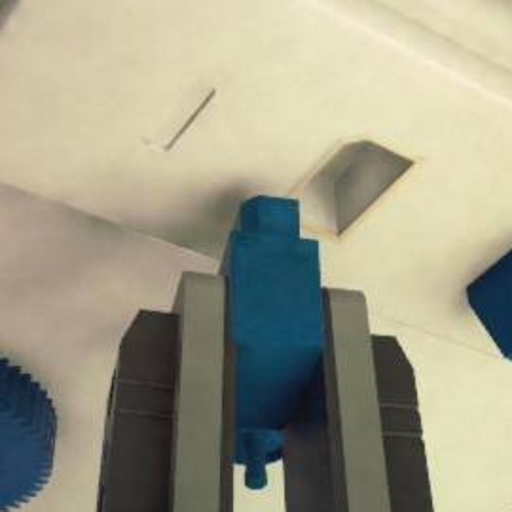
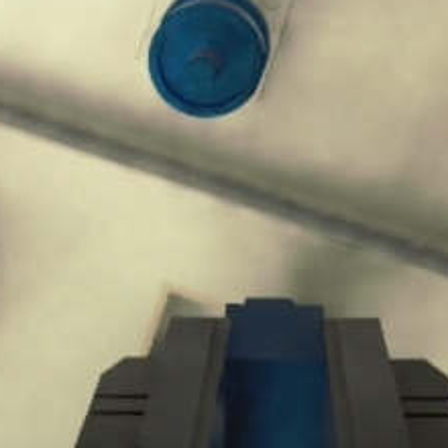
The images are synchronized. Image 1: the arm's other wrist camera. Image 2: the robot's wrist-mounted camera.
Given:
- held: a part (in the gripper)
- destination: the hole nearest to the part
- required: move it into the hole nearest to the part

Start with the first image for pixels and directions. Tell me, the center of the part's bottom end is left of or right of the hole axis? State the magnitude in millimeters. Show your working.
Leading end at (259, 233), hole at (344, 189)
Gap along the axis ≈ 6.5 mm
Pushed straight in, it lands at (258, 199)
Its miss has a component of 87.1 px left
Scale that way ≈ 6.75 px/mm
Offset = 87.1 / 6.75 = 12.9 mm
=> left, 12.9 mm
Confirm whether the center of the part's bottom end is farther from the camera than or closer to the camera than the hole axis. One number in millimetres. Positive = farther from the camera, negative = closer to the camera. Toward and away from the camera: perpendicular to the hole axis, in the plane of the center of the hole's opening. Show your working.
The first image: leading end at (259, 233), hole at (344, 189)
The second image: leading end at (275, 359), hole at (186, 372)
Let g be the gap along the axis, d the offset away from the first image's camera, and s the offset to the right in the first image
s ≈ -12.9 mm
In the first image it looks 5.2 mm out along the axis: 0.75 g + 0.66 d + 0.03 s = 5.2
In the second image it looks -3.7 mm out along the axis: 0.39 g - 0.82 d + 0.42 s = -3.7
Solving: g = 6.6 mm, d = 1.0 mm
=> +1.0
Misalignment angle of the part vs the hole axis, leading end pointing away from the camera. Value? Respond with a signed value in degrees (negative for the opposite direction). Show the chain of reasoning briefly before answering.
Leading end at (259, 233)
20 mm back along its center line: (260, 349)
If it were straight, that would be at (262, 349)
The difference has a component of 0.4 px closer to the camera
At about 4.16 px/mm, that's 0.4 / 4.16 = 0.1 mm
Its back end leans asin(0.1 / 20) = 0° that way
=> 0
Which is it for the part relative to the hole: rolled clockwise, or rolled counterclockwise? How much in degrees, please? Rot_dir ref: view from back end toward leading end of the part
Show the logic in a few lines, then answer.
Across its leading end, its midline runs from (232, 230) to (285, 236)
Matched to the hole, that would run from (235, 224) to (282, 242)
So it's rolled about 19° counterclockwise
=> counterclockwise, 19°
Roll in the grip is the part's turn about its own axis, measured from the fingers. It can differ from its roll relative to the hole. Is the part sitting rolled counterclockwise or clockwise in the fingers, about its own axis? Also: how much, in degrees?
0°
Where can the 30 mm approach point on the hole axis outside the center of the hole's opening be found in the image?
(360, 360)
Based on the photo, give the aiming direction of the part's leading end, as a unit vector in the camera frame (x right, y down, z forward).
[-0.05, -0.76, 0.65]
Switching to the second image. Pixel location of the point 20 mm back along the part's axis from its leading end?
(275, 426)
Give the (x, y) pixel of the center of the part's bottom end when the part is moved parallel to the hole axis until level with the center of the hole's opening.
(275, 340)
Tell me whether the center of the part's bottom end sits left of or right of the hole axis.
right
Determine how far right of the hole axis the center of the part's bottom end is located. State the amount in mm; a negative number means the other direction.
+11.5
